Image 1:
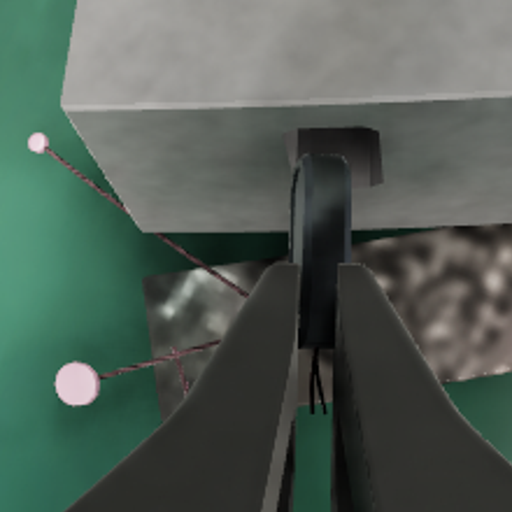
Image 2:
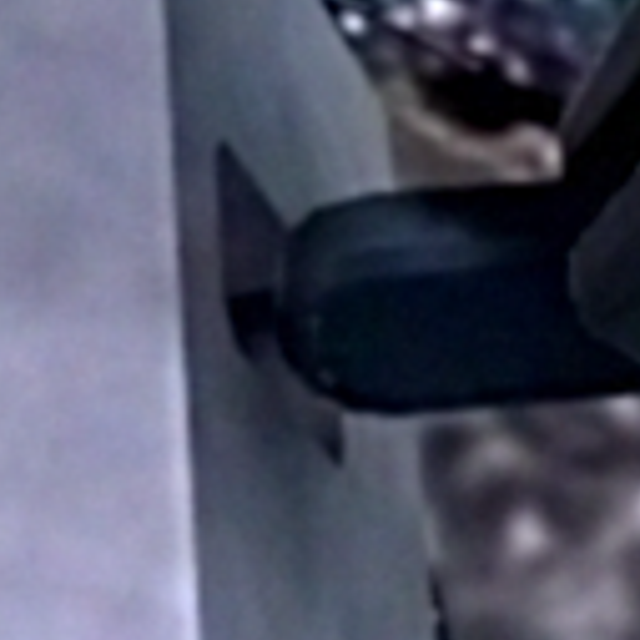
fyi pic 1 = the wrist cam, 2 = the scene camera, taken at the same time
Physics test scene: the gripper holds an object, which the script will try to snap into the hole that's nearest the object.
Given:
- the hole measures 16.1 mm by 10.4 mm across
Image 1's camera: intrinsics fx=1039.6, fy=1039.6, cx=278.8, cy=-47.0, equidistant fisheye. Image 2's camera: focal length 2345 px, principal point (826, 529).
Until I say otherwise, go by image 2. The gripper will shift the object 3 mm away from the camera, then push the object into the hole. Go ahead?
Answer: Not yet. Tilt the object's tail end 6.7 degrees up in the image and 9.3 degrees toward the camera, pivoting on its leading end. Roll it 16.4 degrees counterclockwise, as seen from its tail end. Then make that move, and push it straight in.

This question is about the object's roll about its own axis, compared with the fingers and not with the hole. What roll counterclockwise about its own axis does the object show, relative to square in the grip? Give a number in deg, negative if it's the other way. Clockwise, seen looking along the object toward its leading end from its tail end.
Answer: -10.3
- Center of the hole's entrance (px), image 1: (335, 159)
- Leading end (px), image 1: (320, 155)
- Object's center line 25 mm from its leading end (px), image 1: (315, 381)
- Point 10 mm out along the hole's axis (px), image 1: (334, 242)
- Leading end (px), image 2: (278, 316)
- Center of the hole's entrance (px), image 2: (283, 310)
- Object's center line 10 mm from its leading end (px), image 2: (504, 297)
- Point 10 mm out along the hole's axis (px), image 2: (496, 267)
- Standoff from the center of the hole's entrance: 0 mm
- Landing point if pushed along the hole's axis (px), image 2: (269, 317)
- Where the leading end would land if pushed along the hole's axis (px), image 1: (320, 151)

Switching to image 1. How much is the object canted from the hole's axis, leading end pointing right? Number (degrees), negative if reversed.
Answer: 0.4
